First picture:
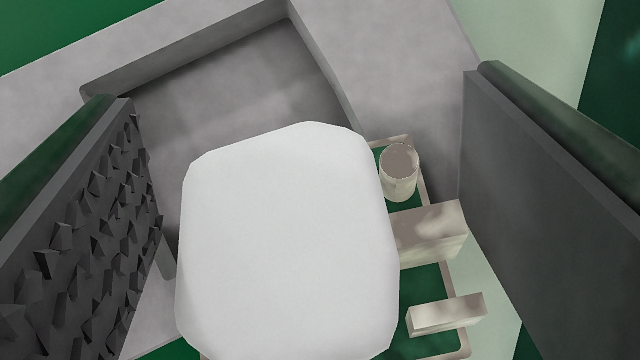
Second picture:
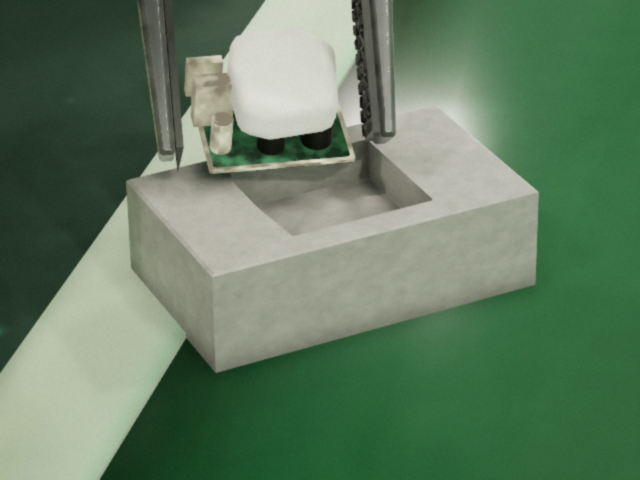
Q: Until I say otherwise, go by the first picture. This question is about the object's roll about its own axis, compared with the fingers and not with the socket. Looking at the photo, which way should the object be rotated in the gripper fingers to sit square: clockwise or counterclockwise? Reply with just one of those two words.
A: clockwise

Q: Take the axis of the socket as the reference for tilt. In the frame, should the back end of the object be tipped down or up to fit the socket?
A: down

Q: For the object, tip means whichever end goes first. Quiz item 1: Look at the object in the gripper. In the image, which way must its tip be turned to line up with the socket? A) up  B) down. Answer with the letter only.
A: A

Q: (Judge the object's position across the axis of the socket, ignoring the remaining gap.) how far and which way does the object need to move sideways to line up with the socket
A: 16.7 mm left

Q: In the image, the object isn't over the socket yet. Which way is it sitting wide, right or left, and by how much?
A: Right, 16.7 mm

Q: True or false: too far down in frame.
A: True

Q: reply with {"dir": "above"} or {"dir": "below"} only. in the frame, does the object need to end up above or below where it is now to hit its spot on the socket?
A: {"dir": "above"}

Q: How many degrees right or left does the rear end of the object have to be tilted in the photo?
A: 5° right.

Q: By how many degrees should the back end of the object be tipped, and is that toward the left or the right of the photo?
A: 5°, toward the right.

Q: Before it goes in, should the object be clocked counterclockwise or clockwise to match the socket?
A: counterclockwise

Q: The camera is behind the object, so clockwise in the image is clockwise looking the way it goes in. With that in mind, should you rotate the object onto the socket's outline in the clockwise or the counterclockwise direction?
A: Rotate it in the counterclockwise direction.

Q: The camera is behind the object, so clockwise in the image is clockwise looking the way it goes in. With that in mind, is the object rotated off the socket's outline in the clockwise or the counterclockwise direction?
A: It's rotated off in the clockwise direction.
